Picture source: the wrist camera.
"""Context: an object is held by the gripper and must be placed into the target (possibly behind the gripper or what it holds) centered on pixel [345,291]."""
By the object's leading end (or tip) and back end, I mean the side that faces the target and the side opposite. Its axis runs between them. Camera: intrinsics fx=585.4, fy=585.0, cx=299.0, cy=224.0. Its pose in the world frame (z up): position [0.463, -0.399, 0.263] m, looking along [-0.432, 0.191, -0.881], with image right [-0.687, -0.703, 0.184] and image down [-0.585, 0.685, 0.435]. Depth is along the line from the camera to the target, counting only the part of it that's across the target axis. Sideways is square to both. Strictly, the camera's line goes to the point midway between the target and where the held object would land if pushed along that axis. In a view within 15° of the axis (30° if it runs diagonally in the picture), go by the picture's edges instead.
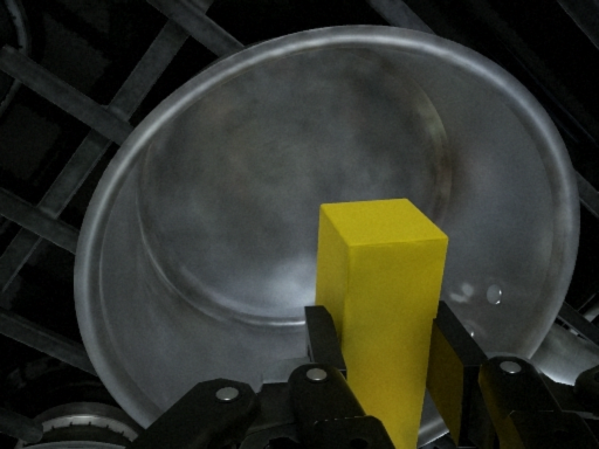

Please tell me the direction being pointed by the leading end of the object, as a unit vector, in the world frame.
[0.03, 0.06, -1.00]
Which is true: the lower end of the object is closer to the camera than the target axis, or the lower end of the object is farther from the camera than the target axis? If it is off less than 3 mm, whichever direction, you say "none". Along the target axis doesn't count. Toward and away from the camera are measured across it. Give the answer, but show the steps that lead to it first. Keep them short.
Leading end at (353, 321), target at (345, 291)
Gap along the axis ≈ 2.7 mm
Pushed straight in, it lands at (351, 315)
Its miss has a component of 24.8 px farther from the camera
Scale that way ≈ 2.61 px/mm
Offset = 24.8 / 2.61 = 9.5 mm
So: Farther
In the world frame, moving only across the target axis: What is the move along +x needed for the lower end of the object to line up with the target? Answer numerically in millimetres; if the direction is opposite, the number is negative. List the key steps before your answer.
Move right ≈ 1.6 mm, along [-0.37, -0.93, 0.00]
Move farther from the camera ≈ -9.5 mm, along [-0.93, 0.37, 0.00]
x: 1.6 × -0.37 + -9.5 × -0.93 = 8.2 mm
So: 8.2
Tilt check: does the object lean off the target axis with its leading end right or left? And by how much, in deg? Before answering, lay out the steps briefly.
Leading end at (353, 321)
20 mm back along its center line: (377, 361)
If it were straight, that would be at (372, 362)
The difference has a component of 4.5 px right
At about 3.59 px/mm, that's 4.5 / 3.59 = 1.3 mm
Its back end leans asin(1.3 / 20) = 4° that way, so its leading end points left
So: Left, 4°
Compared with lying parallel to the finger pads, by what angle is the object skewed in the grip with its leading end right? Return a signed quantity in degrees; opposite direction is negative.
-11
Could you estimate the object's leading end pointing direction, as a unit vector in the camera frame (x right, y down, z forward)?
[-0.24, -0.41, 0.88]
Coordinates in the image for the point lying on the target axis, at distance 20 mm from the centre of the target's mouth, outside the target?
(364, 330)
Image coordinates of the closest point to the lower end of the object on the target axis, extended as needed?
(348, 296)
